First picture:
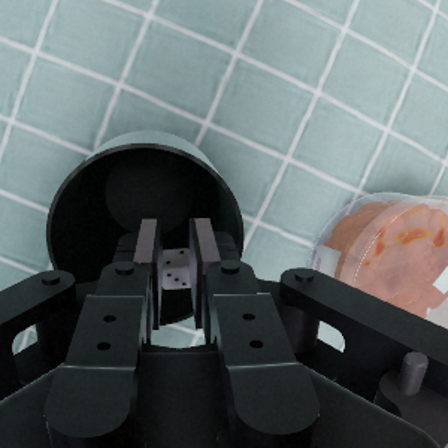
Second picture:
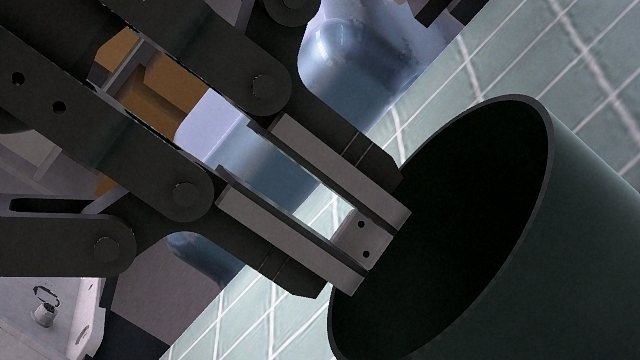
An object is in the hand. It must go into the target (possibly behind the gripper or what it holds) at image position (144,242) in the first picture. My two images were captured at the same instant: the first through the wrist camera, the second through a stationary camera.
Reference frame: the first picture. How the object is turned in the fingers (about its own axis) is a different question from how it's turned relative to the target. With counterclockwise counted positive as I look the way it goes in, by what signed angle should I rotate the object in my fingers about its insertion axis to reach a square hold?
-4.3°

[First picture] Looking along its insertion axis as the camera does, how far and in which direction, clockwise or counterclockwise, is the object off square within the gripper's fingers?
It's 4.3° counterclockwise off square in the fingers.

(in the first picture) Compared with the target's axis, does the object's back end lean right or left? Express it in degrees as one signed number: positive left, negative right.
0.0

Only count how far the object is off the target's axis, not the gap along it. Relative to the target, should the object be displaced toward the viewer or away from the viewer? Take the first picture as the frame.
Toward the viewer

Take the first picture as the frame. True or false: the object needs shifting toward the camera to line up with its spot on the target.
True

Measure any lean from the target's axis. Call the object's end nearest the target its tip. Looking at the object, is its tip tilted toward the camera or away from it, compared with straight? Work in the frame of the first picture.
toward

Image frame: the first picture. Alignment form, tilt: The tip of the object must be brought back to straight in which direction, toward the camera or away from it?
The tip must be brought back 17.2° away from the camera.

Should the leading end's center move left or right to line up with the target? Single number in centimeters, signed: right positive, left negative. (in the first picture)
-1.20

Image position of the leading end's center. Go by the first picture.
[176, 258]

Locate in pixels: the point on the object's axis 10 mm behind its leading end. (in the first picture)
[176, 277]

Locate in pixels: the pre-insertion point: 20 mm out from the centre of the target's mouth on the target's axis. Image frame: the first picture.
[142, 264]

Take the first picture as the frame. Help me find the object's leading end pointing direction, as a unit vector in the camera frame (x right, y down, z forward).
[-0.01, -0.51, 0.86]

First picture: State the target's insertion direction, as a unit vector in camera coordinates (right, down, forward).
[-0.02, -0.23, 0.97]

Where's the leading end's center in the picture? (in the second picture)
[380, 252]

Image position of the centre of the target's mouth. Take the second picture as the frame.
[431, 227]

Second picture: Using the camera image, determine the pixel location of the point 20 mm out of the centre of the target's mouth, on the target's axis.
[366, 180]

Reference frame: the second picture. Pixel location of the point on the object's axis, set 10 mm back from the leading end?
[346, 228]

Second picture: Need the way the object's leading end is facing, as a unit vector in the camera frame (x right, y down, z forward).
[0.81, 0.58, 0.03]

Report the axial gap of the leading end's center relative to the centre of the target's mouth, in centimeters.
0.47

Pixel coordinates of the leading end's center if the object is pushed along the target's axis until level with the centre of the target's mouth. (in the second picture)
[394, 263]

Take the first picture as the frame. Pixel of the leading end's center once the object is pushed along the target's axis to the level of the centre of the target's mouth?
[175, 253]
